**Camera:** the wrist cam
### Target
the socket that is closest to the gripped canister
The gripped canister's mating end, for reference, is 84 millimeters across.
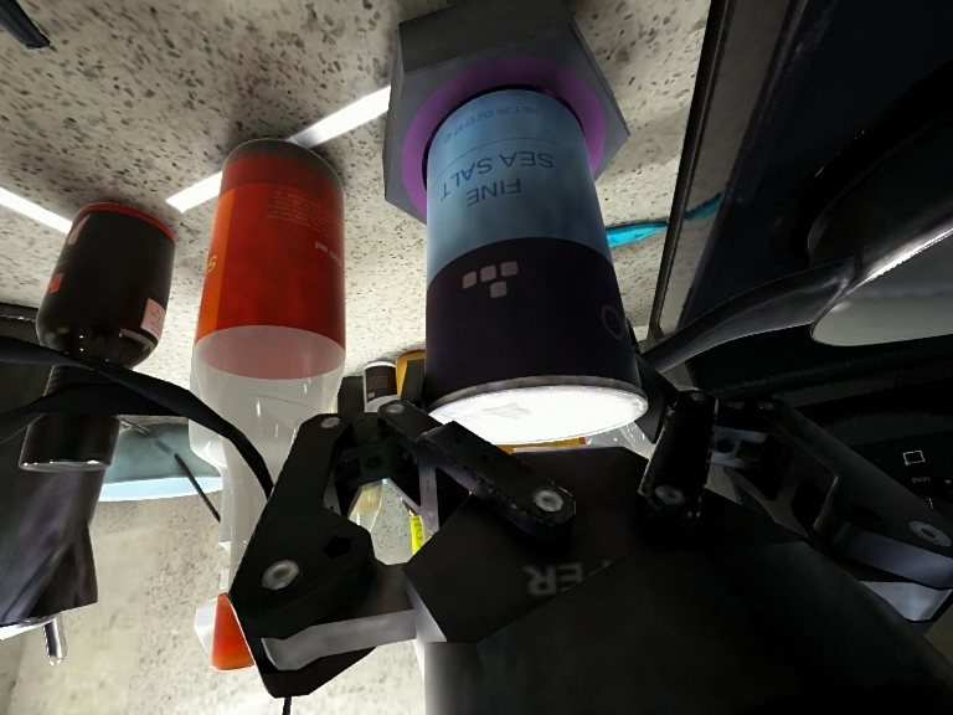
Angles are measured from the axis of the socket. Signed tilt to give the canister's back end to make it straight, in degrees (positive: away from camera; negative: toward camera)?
+2.3°
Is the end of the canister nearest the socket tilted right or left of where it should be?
right
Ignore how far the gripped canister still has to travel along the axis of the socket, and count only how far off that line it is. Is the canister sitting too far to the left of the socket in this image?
No
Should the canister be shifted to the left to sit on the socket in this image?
Yes
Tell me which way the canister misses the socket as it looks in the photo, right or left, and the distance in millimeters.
Right, 1.2 millimeters
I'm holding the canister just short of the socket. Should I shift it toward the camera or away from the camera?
I should shift it away from the camera.
